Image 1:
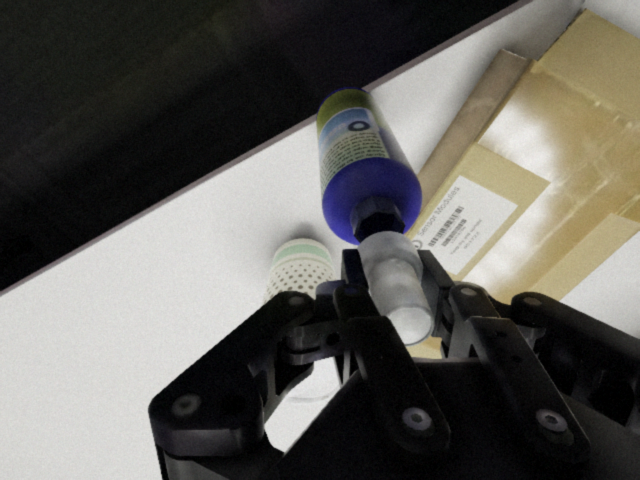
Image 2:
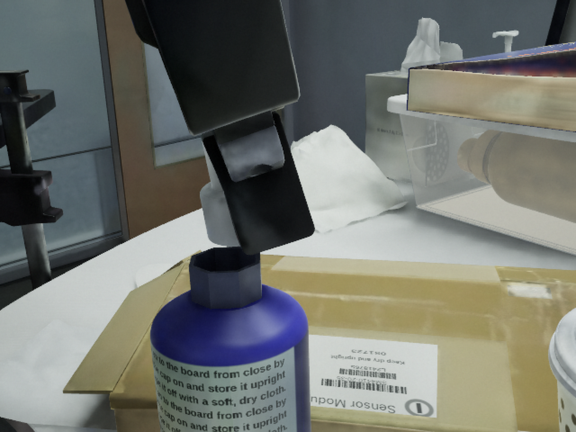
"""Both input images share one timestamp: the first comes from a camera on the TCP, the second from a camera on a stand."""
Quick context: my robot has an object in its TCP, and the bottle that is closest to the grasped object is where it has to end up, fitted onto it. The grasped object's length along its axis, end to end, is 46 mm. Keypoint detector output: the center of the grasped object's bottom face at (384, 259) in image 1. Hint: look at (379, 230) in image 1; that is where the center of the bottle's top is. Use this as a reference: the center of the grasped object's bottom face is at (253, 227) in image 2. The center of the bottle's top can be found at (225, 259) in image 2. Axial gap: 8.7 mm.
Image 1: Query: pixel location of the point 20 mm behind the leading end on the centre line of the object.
(393, 284)

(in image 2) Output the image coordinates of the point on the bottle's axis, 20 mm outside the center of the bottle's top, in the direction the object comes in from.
(220, 197)

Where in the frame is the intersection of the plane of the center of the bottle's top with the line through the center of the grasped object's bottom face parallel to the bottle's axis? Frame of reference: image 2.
(254, 253)

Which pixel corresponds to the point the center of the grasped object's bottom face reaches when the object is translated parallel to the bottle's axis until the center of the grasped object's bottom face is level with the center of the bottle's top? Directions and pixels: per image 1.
(381, 247)

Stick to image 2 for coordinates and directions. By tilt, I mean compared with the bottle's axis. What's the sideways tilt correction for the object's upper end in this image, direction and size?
Right, 8°

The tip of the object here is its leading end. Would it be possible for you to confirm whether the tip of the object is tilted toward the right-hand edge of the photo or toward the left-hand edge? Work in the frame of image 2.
It is tilted toward the right-hand edge.

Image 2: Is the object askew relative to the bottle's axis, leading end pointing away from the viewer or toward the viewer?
away

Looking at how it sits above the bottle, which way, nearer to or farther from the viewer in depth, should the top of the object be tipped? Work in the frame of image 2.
Away from the viewer

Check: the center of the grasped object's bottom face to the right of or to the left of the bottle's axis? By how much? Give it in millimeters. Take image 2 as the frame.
9.4 mm right

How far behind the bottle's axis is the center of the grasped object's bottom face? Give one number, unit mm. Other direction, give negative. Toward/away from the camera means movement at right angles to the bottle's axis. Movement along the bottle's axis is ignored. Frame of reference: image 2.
3.1

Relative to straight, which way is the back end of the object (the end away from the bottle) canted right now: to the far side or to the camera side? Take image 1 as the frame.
Camera side
